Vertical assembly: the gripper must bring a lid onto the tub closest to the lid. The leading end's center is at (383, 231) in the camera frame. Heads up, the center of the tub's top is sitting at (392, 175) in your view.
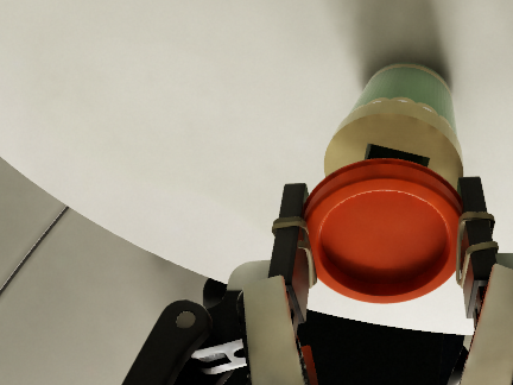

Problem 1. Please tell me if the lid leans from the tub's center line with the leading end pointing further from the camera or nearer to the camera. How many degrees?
Further, 7°
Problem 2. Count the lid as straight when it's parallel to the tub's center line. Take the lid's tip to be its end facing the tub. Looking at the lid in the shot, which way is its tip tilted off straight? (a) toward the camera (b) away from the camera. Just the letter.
b
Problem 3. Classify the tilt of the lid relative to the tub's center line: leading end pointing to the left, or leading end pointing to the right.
Left
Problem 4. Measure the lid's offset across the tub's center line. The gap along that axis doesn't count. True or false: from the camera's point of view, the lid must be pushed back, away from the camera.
False
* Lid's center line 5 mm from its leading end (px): (384, 242)
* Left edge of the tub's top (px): (323, 160)
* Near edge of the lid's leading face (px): (398, 158)
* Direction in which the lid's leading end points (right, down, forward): [0.04, -0.55, 0.83]
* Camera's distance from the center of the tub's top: 16.1 cm
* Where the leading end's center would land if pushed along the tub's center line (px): (392, 191)
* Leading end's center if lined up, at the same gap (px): (383, 214)
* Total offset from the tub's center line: 7.0 mm
